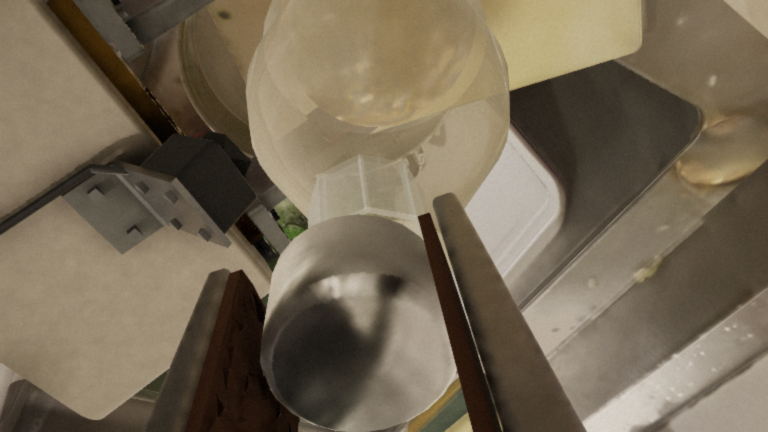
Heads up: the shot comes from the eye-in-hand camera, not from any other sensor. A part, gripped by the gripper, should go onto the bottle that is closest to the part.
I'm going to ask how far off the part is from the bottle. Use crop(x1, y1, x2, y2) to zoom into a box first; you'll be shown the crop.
crop(190, 82, 540, 432)
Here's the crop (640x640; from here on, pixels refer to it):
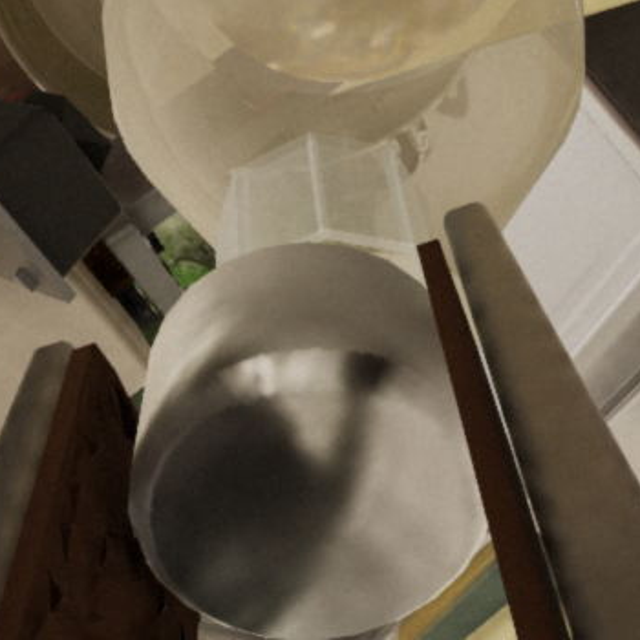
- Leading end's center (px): (305, 382)
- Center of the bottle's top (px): (334, 318)
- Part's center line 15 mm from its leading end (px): (312, 481)
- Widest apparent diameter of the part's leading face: 314 px
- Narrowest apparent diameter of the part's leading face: 262 px
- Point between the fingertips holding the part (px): (304, 396)
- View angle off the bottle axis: 45 deg
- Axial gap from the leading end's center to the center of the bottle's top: 10.8 mm
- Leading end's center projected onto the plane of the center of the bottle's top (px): (298, 302)
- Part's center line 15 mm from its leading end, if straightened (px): (317, 513)

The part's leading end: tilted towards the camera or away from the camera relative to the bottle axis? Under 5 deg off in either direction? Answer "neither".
Away

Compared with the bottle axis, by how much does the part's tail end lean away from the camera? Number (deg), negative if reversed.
-15

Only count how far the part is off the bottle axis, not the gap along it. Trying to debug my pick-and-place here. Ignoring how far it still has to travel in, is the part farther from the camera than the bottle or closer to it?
Closer

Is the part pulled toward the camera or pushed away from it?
pulled

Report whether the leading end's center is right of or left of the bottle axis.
Left

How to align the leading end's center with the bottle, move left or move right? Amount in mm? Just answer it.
3.5 mm right
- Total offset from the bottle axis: 4.5 mm
